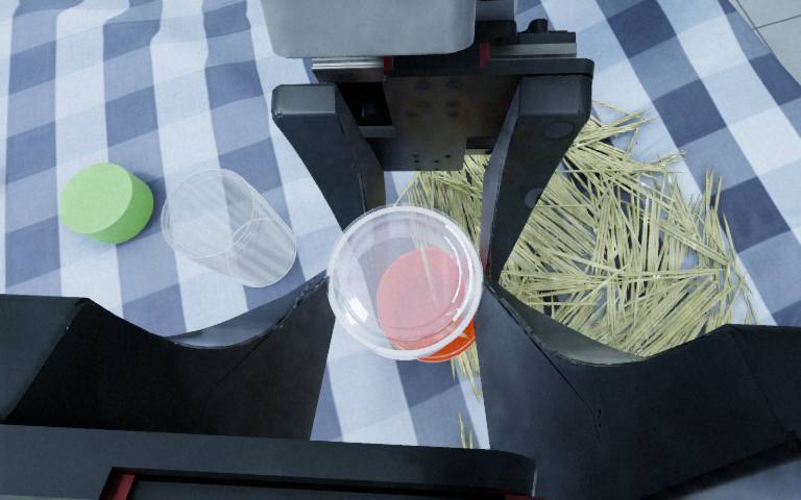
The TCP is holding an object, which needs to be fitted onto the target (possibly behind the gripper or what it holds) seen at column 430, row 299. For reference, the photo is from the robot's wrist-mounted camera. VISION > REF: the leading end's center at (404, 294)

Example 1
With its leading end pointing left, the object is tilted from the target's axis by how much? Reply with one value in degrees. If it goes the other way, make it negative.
5
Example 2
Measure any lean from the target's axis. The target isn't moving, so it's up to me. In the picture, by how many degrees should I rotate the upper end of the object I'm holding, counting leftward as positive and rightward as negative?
5°
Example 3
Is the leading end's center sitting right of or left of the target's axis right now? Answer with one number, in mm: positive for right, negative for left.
-9.4
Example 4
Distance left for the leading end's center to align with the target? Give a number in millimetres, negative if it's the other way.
-9.4
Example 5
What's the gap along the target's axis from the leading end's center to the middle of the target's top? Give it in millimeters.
Can't tell exactly from nearly end-on: probably 1 to 20 mm. A side view would settle it.
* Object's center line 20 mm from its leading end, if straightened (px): (399, 282)
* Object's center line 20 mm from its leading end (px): (404, 282)
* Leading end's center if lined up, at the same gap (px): (429, 293)
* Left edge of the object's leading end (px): (341, 294)
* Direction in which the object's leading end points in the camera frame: [0.01, 0.30, 0.95]
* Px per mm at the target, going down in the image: 2.5
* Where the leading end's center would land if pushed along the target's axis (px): (407, 301)
